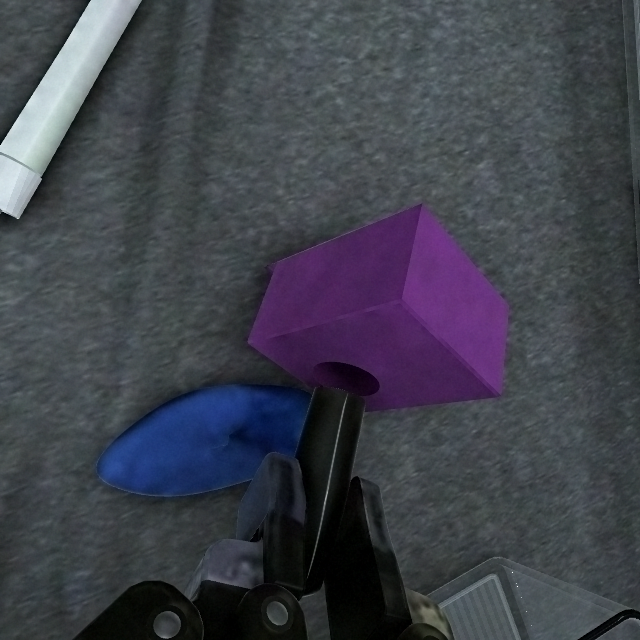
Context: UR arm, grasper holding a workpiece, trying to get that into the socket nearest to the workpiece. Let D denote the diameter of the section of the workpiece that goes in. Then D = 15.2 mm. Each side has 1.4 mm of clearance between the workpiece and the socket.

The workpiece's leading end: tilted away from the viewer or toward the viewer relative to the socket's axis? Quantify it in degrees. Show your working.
If it were straight, the workpiece would be seen about 66° from end-on
It's seen about 79° from end-on
Its back end leans 79 - 66 = 13° away from the viewer, so its leading end points toward the viewer
Answer: toward, 13°
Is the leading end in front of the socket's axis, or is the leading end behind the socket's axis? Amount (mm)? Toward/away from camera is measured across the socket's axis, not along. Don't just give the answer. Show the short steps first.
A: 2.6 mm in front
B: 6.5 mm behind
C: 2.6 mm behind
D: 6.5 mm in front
Leading end at [340, 394], socket at [345, 379]
Gap along the axis ≈ 1.5 mm
Pushed straight in, it lands at [341, 389]
Its miss has a component of 10.4 px away from the viewer
Scale that way ≈ 1.61 px/mm
Offset = 10.4 / 1.61 = 6.5 mm
Answer: B
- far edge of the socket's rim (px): [341, 393]
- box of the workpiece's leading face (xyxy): [314, 385, 366, 402]
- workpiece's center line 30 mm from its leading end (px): [311, 509]
